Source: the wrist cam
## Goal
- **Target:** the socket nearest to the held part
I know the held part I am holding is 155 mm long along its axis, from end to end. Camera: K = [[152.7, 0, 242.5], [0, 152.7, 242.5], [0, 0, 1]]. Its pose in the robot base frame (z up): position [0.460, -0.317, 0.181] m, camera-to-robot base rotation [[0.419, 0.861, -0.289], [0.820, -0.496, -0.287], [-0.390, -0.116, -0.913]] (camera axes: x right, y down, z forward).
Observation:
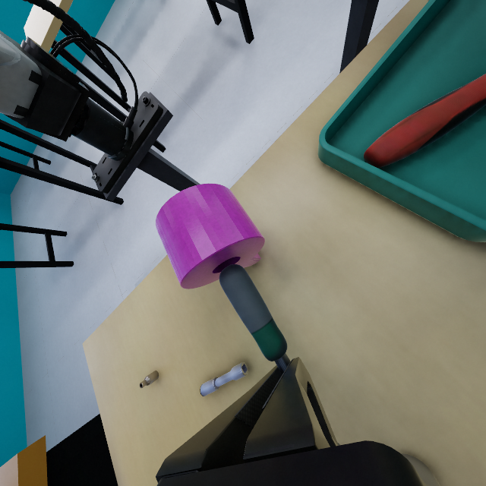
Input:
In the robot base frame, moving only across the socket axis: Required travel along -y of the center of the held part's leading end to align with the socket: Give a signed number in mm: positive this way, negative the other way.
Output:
0.3

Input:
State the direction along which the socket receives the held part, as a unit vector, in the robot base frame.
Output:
[-0.99, -0.11, 0.00]

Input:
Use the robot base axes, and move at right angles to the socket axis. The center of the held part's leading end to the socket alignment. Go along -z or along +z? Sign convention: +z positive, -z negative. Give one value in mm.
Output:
-1.7

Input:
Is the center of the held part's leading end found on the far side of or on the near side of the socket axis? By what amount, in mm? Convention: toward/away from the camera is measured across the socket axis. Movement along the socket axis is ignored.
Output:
Unclear from this view: probably between 7.0 mm to the near side and 7.0 mm to the far side. I'd look again from closer, or from another side.
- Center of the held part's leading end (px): [227, 267]
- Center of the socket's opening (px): [226, 265]
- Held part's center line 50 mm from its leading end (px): [262, 327]
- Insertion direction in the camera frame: [-0.51, -0.80, 0.32]
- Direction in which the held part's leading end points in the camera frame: [-0.52, -0.80, 0.30]
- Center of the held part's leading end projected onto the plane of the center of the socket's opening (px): [226, 264]
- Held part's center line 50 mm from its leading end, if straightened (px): [261, 328]
